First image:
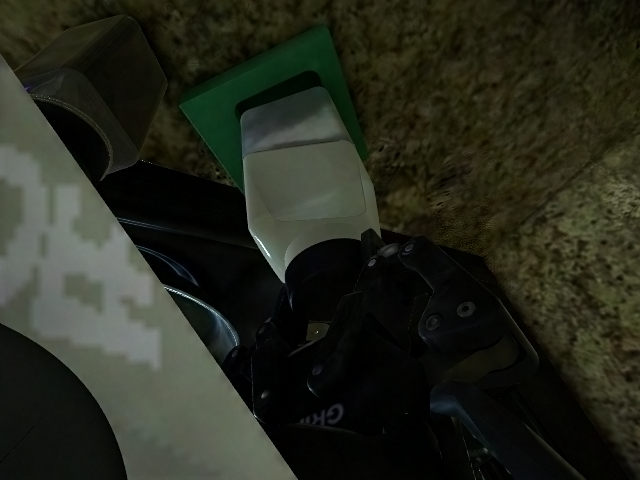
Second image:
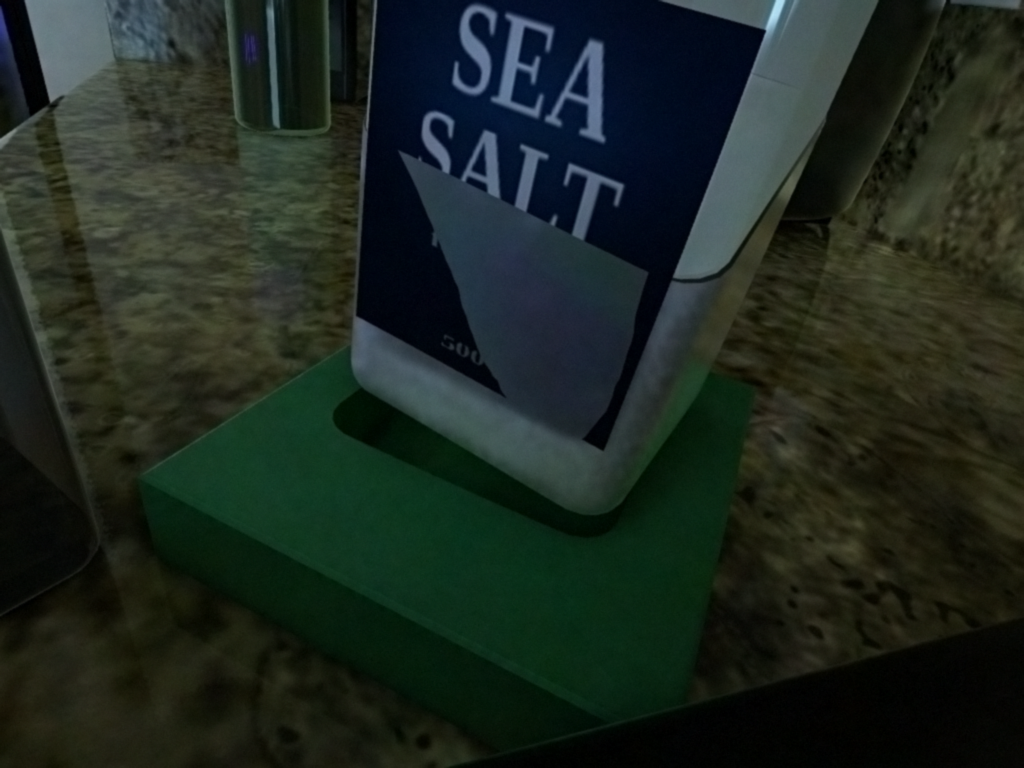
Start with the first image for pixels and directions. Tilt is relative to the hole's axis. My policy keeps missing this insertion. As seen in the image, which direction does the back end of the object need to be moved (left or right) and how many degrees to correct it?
Left, 2 degrees
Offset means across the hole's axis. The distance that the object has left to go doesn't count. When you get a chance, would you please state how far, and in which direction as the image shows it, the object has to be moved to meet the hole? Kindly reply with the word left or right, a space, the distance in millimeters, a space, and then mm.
left 0.7 mm
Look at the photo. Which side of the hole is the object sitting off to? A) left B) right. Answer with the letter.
B
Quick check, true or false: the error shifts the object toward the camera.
False
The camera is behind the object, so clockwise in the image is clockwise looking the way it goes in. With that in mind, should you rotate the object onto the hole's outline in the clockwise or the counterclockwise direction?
Rotate it in the counterclockwise direction.
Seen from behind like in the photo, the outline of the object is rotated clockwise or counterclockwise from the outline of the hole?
clockwise
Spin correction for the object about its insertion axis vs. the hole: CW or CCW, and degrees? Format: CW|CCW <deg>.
CCW 7
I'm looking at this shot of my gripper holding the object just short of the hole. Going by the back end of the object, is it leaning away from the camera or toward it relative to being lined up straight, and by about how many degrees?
Away from the camera, 3°
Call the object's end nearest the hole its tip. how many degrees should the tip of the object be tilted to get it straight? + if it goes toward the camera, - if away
-3°
